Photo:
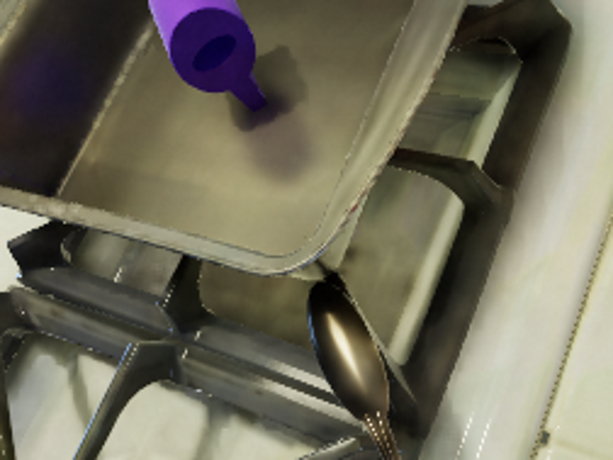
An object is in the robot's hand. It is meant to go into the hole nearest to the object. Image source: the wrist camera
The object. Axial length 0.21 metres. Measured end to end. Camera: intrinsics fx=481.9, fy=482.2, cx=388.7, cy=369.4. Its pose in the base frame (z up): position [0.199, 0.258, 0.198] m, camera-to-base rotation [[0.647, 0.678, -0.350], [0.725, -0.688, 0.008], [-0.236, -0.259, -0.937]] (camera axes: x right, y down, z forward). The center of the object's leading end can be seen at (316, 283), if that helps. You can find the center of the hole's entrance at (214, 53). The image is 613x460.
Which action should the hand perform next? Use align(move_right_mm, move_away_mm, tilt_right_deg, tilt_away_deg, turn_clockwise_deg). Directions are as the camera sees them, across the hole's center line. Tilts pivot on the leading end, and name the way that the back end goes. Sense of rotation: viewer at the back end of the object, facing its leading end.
align(0.1, -10.9, 1, -3, 0)
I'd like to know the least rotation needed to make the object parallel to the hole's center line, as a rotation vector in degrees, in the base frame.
[-1, -3, 1]
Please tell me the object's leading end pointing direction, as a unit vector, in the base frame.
[-0.95, 0.31, 0.05]
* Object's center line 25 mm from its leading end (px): (341, 339)
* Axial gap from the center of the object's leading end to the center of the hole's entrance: 121.1 mm
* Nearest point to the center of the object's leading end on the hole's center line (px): (309, 267)
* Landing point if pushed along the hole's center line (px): (224, 75)
